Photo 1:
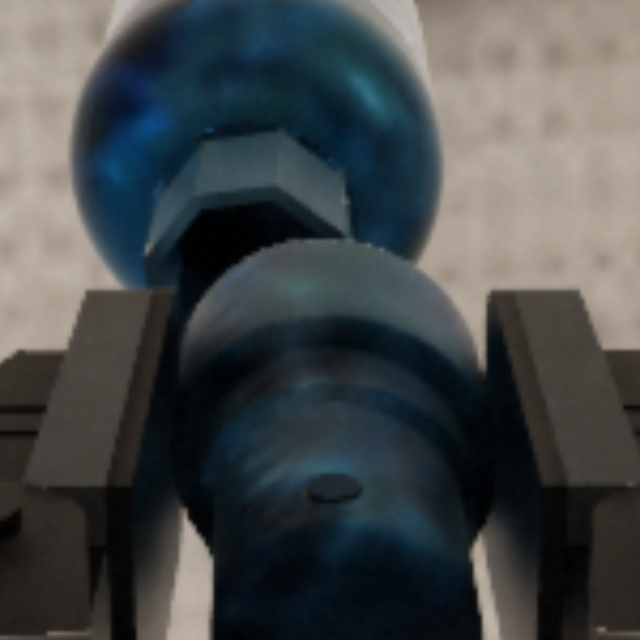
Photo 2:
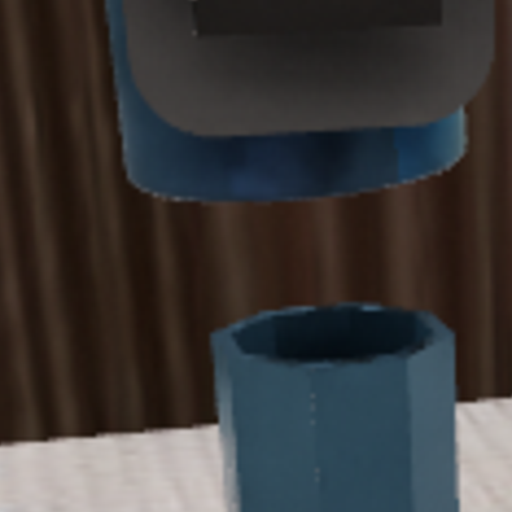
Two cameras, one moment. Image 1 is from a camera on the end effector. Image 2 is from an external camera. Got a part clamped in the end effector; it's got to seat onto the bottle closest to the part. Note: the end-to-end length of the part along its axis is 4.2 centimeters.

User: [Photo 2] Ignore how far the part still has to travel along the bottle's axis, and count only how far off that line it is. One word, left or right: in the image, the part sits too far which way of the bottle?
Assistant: left
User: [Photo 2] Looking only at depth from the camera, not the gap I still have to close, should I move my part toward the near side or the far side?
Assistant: Toward the far side.
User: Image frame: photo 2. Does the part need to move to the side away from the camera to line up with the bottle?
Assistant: Yes
